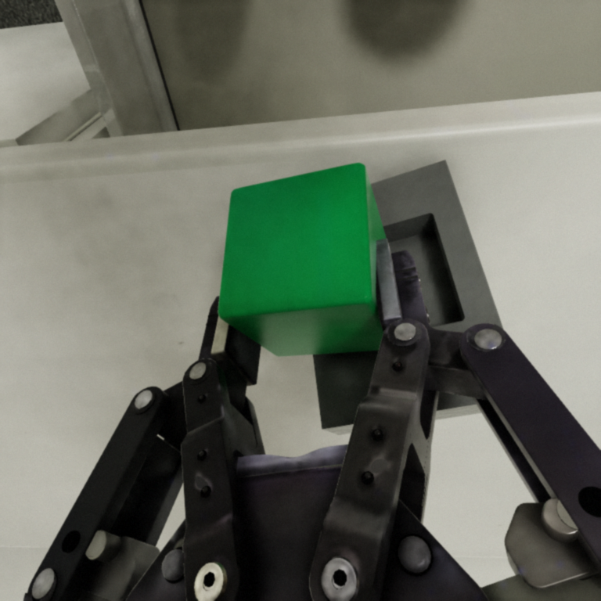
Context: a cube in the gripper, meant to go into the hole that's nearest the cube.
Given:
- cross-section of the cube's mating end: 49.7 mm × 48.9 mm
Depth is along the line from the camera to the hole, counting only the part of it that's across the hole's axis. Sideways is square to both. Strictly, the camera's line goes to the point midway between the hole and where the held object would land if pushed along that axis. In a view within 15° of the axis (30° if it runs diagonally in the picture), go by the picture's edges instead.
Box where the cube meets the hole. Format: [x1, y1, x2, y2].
[150, 120, 500, 470]
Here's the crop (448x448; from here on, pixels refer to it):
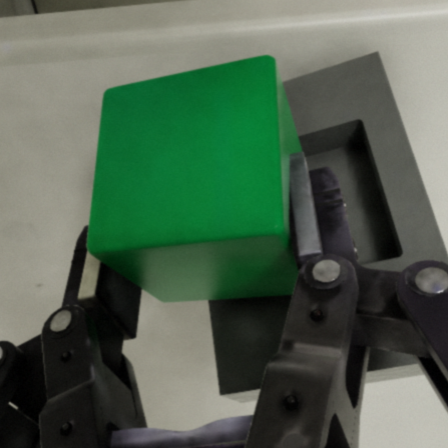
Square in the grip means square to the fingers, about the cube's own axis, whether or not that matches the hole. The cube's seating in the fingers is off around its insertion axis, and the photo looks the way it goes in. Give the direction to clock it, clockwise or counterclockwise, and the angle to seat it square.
counterclockwise, 6°
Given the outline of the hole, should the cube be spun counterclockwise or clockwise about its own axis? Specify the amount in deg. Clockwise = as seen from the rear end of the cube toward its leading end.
Counterclockwise, 8 degrees
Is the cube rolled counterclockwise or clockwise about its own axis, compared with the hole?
Clockwise
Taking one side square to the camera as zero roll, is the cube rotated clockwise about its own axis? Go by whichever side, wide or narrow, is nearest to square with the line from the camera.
Yes
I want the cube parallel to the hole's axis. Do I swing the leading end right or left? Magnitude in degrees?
Right, 1 degree
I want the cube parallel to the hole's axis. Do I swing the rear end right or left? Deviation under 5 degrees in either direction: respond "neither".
neither
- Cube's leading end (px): [232, 226]
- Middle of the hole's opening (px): [303, 202]
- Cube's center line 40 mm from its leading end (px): [192, 168]
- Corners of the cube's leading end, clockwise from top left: [167, 171], [303, 150], [313, 294], [160, 304]
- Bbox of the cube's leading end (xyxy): [160, 150, 313, 304]
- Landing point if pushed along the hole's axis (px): [237, 233]
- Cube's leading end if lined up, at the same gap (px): [300, 194]
